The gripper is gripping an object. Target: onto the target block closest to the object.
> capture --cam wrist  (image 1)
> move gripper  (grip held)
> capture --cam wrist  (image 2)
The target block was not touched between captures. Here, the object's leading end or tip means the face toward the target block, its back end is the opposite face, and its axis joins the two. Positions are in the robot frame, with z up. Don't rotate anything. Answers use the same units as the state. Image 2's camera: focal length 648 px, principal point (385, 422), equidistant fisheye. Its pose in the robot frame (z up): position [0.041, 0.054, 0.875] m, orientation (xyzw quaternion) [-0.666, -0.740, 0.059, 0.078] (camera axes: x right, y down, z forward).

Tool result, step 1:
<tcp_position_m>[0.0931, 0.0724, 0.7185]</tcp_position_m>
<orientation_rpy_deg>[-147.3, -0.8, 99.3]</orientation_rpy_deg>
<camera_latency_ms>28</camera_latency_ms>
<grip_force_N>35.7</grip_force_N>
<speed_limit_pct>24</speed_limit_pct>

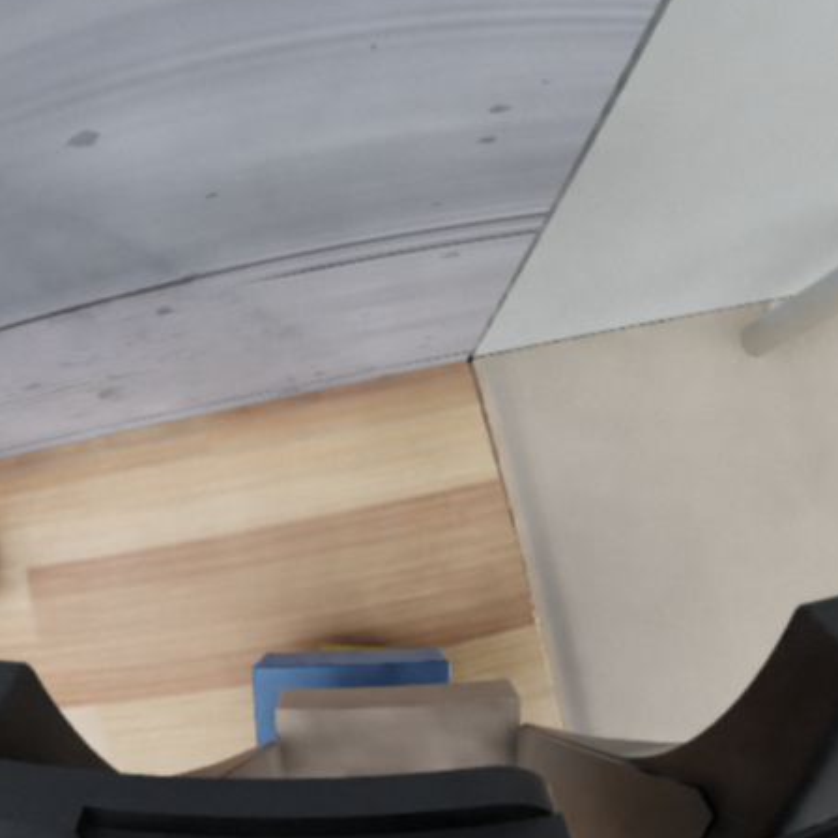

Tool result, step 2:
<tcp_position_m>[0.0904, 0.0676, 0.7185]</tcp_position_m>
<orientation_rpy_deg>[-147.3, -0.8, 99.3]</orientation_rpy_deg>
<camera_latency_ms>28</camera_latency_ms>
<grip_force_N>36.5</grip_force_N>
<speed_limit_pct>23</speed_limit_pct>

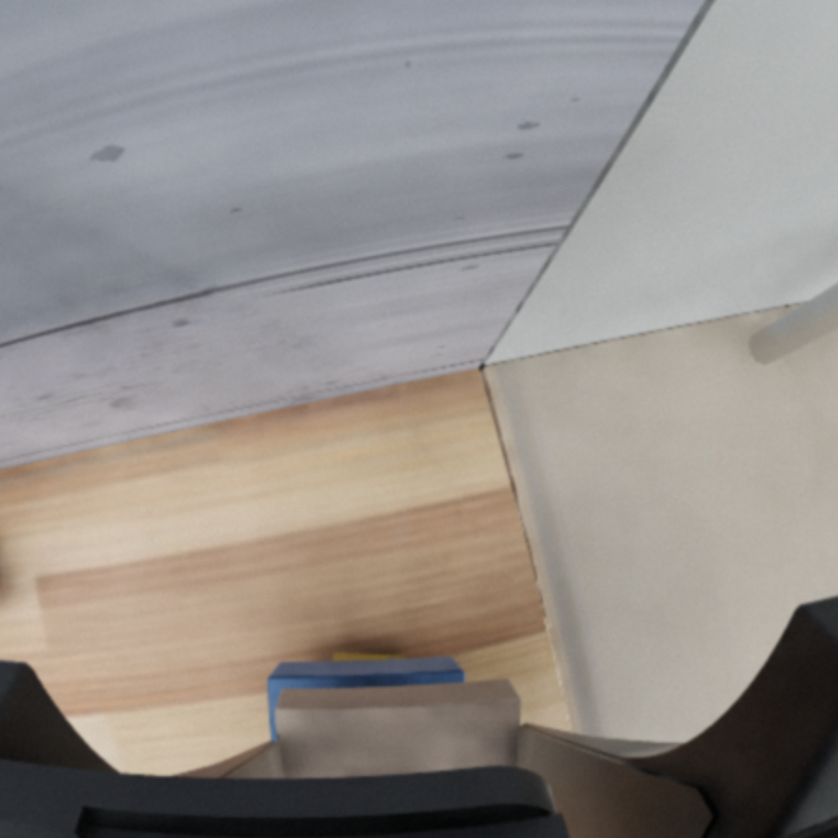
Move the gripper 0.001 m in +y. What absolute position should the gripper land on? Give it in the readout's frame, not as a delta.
[0.0904, 0.0686, 0.7185]
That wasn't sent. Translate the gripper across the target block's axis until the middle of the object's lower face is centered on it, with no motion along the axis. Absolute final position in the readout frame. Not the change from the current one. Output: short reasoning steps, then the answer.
Now at [0.0904, 0.0676, 0.7185]
Move by [0.0026, -0.0074, 0.0000]
x: 0.0904 + 0.0026 = 0.0930
y: 0.0676 - 0.0074 = 0.0602
z: 0.7185 + 0.0000 = 0.7185
So: [0.0930, 0.0602, 0.7185]
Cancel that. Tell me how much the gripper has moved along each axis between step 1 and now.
[-0.0027, -0.0048, 0.0000]
